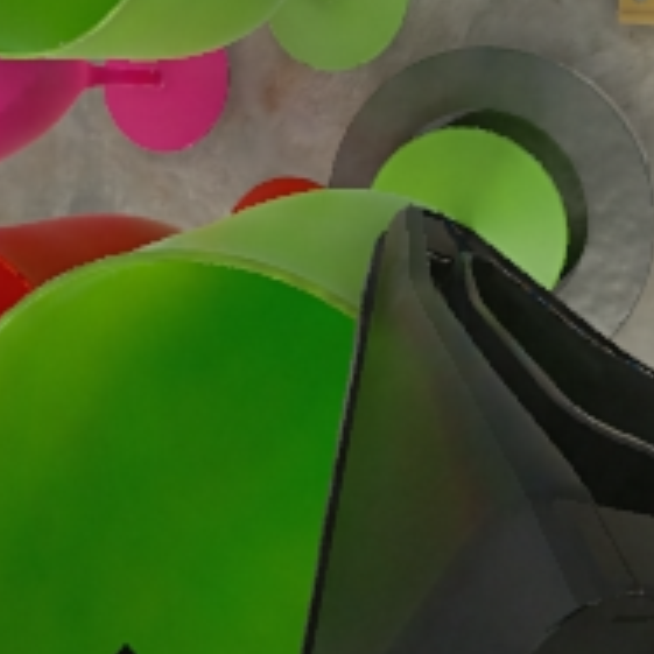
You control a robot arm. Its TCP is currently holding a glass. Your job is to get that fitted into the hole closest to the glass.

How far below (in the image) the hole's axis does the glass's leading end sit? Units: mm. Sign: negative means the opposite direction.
3
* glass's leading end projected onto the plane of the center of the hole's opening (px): [472, 223]
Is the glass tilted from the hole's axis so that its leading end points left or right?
left
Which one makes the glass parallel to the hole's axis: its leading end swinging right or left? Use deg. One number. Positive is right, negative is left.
4
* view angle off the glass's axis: 19 degrees
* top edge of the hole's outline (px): [480, 109]
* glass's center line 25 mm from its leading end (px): [448, 250]
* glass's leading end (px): [463, 230]
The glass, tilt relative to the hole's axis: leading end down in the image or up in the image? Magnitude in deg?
4 degrees up
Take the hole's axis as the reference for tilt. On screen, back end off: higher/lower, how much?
Lower, 4°
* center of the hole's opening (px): [480, 215]
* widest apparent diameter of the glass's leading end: 209 px
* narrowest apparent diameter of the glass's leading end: 197 px
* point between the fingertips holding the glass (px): [297, 435]
